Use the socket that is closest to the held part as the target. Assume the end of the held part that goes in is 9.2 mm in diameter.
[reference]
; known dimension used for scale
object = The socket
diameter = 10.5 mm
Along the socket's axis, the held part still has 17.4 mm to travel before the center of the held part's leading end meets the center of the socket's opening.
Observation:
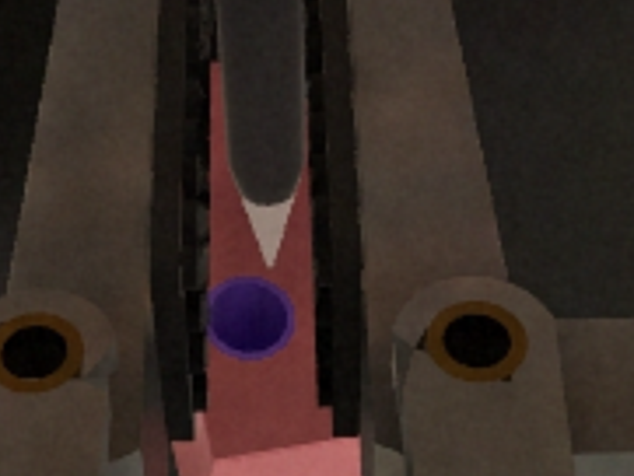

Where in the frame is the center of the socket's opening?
[248, 317]
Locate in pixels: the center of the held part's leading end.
[270, 265]
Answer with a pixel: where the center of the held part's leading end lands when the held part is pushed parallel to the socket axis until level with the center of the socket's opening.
[258, 330]
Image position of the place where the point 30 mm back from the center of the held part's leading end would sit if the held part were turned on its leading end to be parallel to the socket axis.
[294, 129]
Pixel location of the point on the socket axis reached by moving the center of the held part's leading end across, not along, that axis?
[259, 250]
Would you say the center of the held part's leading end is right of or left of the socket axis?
right
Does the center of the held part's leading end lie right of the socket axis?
yes
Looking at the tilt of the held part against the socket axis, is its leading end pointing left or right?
right
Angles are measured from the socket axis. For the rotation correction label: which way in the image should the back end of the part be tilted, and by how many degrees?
Right, 8°
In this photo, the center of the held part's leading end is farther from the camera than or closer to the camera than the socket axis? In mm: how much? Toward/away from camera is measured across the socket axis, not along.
closer, 1.7 mm
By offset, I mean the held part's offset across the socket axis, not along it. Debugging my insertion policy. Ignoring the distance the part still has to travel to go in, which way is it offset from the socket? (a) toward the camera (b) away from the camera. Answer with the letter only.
a
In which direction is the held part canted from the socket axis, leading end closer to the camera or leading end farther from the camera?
closer
